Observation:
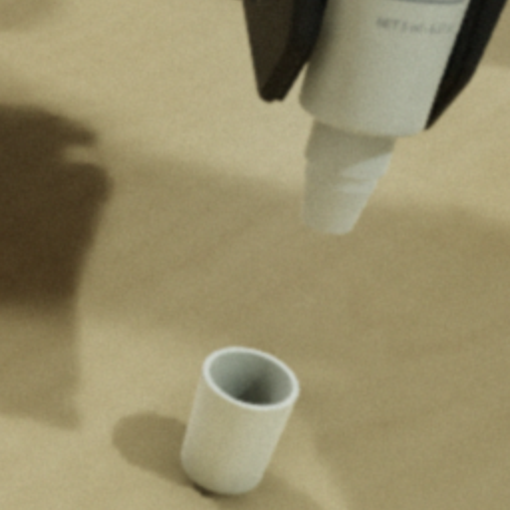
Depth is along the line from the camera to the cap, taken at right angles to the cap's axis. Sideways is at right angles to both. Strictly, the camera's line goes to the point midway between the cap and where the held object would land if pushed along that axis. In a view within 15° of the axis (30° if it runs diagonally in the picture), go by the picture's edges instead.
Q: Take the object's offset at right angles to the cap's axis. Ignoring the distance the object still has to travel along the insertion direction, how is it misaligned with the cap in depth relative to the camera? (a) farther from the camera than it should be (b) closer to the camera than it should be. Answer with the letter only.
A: b
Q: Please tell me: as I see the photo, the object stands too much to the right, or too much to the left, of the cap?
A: Too much to the right
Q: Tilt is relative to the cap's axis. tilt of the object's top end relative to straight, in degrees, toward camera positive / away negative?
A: -5°
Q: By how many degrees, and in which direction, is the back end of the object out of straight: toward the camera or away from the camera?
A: 5°, away from the camera
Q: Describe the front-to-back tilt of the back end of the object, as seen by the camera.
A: Leaning away from the camera
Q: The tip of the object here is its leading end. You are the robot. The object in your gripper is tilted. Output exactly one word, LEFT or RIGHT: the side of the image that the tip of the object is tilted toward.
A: RIGHT
